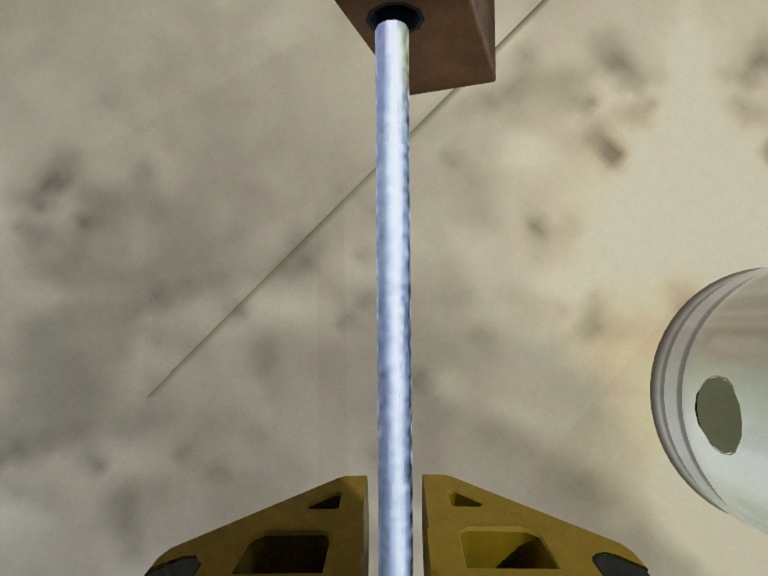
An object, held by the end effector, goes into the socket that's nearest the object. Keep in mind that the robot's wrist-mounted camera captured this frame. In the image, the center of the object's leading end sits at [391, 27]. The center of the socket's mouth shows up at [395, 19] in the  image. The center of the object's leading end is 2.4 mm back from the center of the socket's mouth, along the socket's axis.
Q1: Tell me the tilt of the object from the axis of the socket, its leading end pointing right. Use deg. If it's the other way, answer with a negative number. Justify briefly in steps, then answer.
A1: Leading end at [391, 27]
50 mm back along its center line: [394, 297]
If it were straight, that would be at [392, 297]
The difference has a component of 1.3 px right
At about 5.56 px/mm, that's 1.3 / 5.56 = 0.2 mm
Its tail end leans asin(0.2 / 50) = 0° that way
=> 0
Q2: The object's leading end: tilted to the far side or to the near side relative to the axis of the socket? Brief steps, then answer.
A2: If it were straight, the object would be seen about 59° from end-on
It's seen about 61° from end-on
Its tail end leans 61 - 59 = 2° to the far side, so its leading end points to the near side
=> Near side
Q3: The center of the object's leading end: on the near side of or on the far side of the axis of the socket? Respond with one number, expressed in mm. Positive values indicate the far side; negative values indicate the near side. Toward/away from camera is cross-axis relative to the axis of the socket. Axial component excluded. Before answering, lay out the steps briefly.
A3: Leading end at [391, 27], socket at [395, 19]
Gap along the axis ≈ 2.4 mm
Pushed straight in, it lands at [391, 15]
Its miss has a component of 4.8 px to the near side
Scale that way ≈ 3.15 px/mm
Offset = 4.8 / 3.15 = 1.5 mm
=> -1.5
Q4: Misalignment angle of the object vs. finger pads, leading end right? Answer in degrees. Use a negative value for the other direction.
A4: 0
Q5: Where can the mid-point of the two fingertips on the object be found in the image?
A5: [395, 492]
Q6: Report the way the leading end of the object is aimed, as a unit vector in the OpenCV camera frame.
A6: [-0.01, -1.00, 0.04]
